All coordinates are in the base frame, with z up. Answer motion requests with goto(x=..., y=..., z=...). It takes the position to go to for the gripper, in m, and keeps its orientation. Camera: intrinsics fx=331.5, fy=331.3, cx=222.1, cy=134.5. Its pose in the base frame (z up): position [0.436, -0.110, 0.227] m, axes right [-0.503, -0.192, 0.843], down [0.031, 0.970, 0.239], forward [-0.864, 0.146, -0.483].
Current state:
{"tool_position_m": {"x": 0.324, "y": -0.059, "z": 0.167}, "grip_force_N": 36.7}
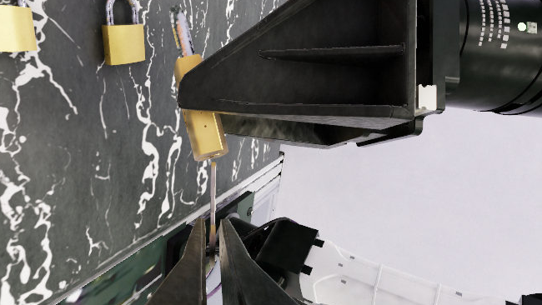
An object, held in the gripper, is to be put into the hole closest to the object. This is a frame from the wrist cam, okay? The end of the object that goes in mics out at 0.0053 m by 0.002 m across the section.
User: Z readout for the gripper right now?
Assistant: 0.167
